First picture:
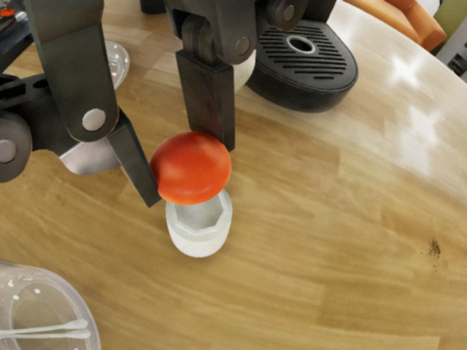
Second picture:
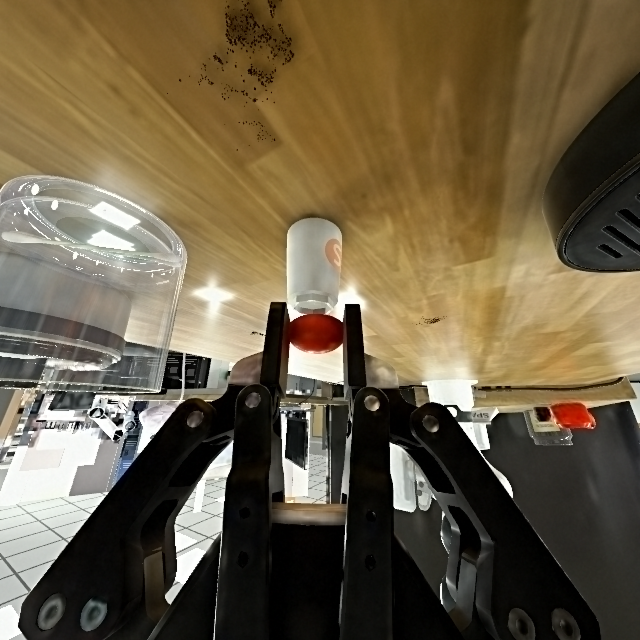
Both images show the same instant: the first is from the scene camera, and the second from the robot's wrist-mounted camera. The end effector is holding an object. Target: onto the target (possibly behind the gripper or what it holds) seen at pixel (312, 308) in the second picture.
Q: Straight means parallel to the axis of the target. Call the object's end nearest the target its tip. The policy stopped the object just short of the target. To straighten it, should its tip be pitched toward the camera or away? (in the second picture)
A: Its tip should be pitched toward the camera.

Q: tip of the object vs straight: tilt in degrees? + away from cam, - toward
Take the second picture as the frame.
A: +14°

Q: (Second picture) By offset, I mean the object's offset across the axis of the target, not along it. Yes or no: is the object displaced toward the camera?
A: Yes

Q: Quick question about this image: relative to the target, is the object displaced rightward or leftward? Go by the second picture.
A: It's displaced rightward.

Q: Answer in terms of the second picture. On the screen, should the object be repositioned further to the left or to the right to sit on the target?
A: It should be repositioned further to the left.
